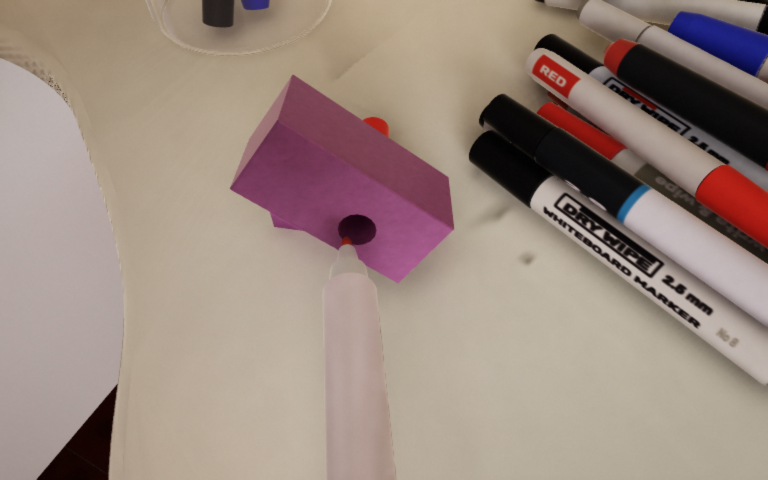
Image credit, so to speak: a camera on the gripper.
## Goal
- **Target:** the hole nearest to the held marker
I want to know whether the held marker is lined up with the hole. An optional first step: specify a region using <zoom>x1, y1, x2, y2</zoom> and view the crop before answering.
<zoom>290, 190, 460, 360</zoom>
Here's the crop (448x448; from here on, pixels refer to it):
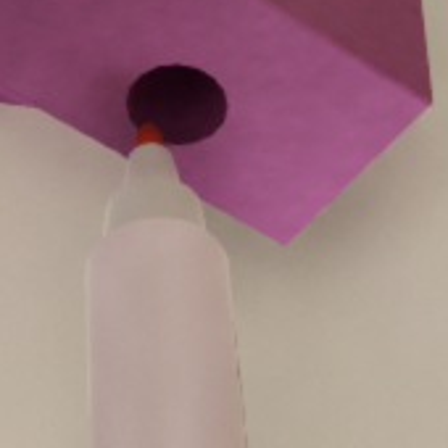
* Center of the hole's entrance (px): (176, 105)
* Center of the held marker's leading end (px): (148, 126)
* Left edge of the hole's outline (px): (125, 100)
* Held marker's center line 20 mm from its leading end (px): (155, 245)
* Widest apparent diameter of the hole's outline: 101 px
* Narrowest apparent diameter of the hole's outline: 79 px
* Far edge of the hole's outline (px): (172, 144)
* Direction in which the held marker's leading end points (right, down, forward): [-0.09, -0.64, 0.76]
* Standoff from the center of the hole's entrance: 3.6 mm
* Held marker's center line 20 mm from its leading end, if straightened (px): (135, 242)
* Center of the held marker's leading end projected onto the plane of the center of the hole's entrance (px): (150, 107)

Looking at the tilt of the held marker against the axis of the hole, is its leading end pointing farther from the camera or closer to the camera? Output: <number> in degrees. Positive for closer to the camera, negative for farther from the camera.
1

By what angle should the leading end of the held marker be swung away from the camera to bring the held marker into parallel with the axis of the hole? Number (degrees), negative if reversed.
1

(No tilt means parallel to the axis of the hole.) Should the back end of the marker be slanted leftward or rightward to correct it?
It should be slanted leftward.

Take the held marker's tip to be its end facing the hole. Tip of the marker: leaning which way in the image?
Left

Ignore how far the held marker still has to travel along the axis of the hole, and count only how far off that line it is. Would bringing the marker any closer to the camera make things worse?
No

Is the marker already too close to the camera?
No

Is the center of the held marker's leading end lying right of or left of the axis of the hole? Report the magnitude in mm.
3.1 mm left
